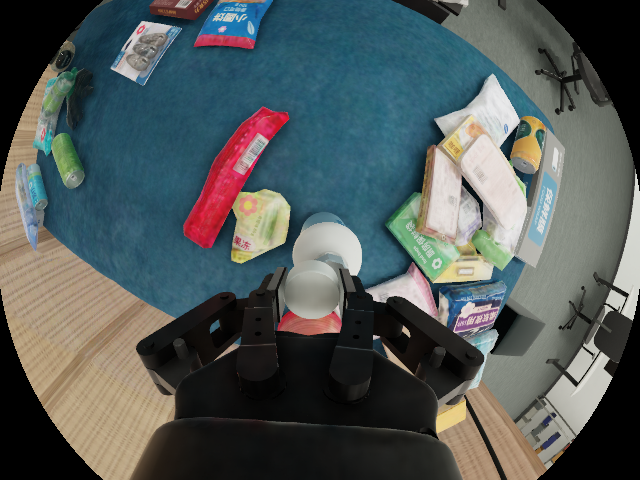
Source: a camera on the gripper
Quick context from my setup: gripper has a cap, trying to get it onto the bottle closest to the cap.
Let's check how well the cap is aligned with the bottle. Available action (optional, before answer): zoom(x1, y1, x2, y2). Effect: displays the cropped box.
zoom(260, 220, 380, 340)
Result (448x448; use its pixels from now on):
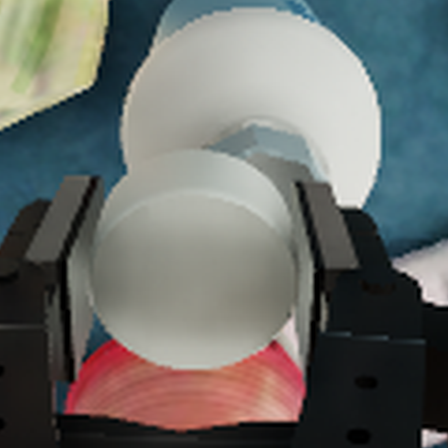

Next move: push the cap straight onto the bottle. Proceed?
No. Move the cap 13.8 mm to the right and 4.3 mm further from the camera. Then slide it straight on.
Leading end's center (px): [195, 240]
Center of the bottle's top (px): [264, 214]
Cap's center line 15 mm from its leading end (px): [193, 281]
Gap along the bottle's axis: 19.0 mm
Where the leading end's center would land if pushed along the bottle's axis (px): [196, 199]
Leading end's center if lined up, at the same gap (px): [271, 256]
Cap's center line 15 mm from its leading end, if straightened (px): [194, 279]
